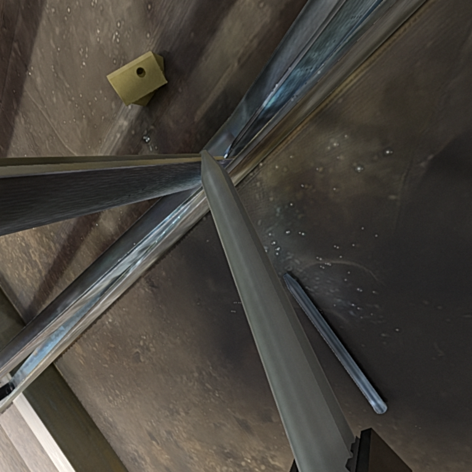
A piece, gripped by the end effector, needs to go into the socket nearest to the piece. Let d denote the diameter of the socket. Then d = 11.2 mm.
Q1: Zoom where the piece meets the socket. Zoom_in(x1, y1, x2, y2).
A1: zoom_in(80, 40, 230, 190)
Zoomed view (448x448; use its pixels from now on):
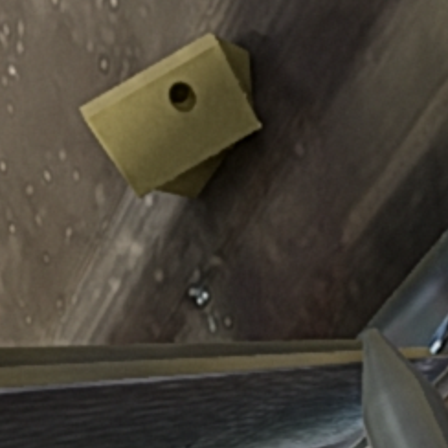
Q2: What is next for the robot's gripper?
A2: Swing the piece's tail end 9° right, pivoting on its leading end. Then push it straight in.
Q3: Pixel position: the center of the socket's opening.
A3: [182, 97]
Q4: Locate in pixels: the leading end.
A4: [371, 334]
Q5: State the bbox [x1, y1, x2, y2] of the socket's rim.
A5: [168, 81, 196, 112]
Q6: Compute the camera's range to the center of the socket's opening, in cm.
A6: 39.3 cm
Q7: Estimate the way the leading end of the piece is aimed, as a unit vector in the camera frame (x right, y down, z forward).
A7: [-0.29, -0.72, 0.64]
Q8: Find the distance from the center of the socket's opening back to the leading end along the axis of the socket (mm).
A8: 221.2 mm
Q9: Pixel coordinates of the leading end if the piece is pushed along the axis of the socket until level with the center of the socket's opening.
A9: [183, 97]
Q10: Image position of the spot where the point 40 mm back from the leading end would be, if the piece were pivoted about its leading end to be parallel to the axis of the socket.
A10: [440, 422]
